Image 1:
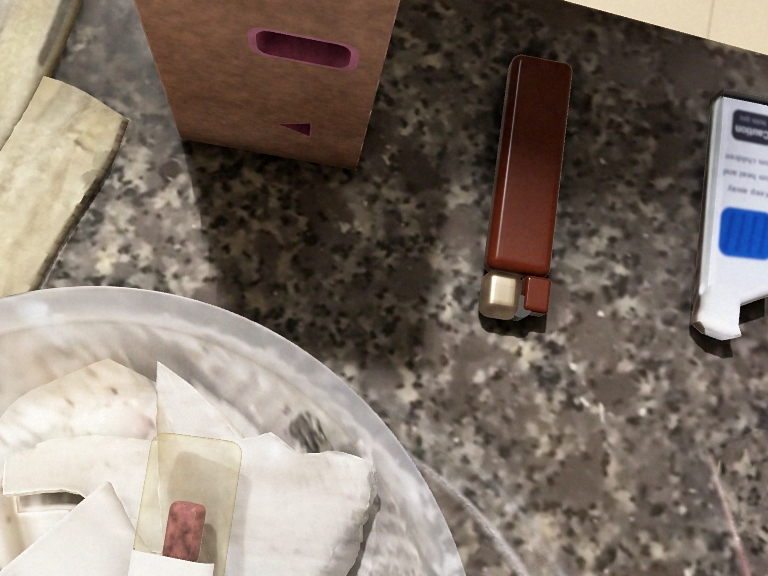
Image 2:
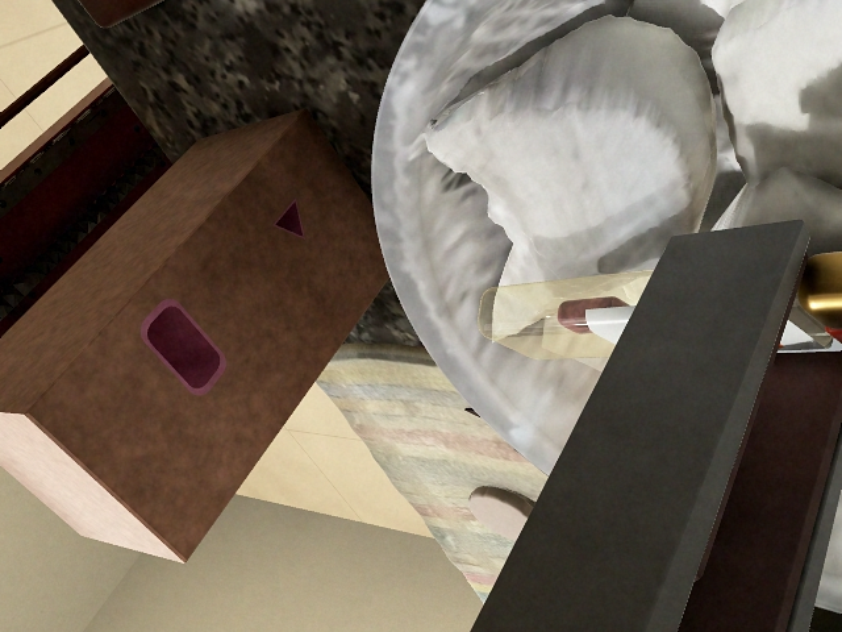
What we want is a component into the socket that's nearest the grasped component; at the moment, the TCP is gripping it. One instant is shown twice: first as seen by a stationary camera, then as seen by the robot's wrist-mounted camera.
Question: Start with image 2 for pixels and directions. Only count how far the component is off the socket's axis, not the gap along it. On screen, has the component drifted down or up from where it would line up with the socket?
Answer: Up
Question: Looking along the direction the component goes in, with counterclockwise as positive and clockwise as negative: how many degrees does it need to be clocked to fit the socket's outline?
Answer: -28°
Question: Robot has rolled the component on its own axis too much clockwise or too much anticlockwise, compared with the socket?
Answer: anticlockwise
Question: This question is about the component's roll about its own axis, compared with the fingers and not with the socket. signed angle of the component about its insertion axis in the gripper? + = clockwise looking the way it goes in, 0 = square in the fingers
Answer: -27°
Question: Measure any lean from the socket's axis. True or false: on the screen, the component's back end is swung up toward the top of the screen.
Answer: True
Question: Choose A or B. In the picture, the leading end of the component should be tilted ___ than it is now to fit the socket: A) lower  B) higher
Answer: B
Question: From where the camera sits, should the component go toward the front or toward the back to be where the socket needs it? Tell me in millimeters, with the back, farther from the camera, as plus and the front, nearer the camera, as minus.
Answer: -14.9 mm
